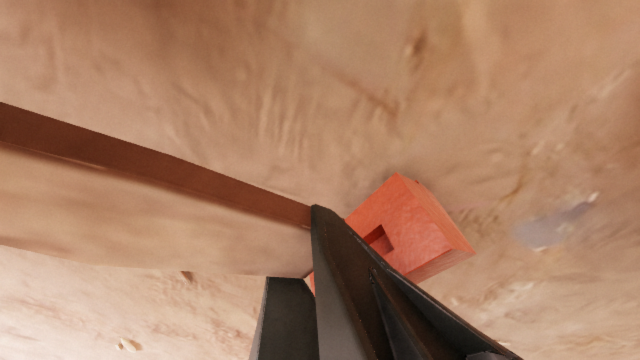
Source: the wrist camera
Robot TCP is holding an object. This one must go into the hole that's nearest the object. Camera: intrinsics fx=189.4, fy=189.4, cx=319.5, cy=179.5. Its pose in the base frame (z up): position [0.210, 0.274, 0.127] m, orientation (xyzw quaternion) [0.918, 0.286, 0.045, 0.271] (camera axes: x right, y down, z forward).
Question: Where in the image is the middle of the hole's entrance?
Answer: (360, 255)
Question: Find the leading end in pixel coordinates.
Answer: (324, 250)
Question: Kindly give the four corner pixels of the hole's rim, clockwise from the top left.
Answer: (335, 259), (381, 223), (394, 249), (341, 284)
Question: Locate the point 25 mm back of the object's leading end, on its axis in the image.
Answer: (283, 242)
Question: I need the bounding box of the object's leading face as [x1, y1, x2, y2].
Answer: [304, 218, 350, 278]
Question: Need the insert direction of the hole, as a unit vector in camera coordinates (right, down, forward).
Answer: [0.81, 0.29, 0.52]
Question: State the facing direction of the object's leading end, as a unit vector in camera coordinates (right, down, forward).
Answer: [0.83, 0.33, 0.45]
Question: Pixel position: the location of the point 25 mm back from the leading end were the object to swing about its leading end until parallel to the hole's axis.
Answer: (284, 245)
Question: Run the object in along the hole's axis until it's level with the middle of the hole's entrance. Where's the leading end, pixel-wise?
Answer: (364, 255)
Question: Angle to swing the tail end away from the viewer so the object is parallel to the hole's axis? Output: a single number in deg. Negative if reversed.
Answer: -3
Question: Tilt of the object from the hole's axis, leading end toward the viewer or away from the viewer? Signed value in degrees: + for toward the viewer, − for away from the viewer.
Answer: +3
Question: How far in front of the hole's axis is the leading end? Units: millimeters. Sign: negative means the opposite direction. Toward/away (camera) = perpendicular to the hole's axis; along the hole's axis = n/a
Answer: +3.6
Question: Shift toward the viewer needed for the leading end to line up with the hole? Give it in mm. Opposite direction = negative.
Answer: -3.6
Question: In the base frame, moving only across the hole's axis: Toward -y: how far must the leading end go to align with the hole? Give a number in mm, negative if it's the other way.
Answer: +3.2
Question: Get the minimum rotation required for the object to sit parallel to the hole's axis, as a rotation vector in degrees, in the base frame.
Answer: [0, 4, -1]
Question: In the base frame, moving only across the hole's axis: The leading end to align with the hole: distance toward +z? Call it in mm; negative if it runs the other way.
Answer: -1.6
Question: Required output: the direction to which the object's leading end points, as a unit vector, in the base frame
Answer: [0.96, 0.02, -0.27]
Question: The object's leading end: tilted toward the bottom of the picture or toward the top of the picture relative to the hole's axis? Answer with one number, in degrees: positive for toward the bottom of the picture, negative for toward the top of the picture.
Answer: +3
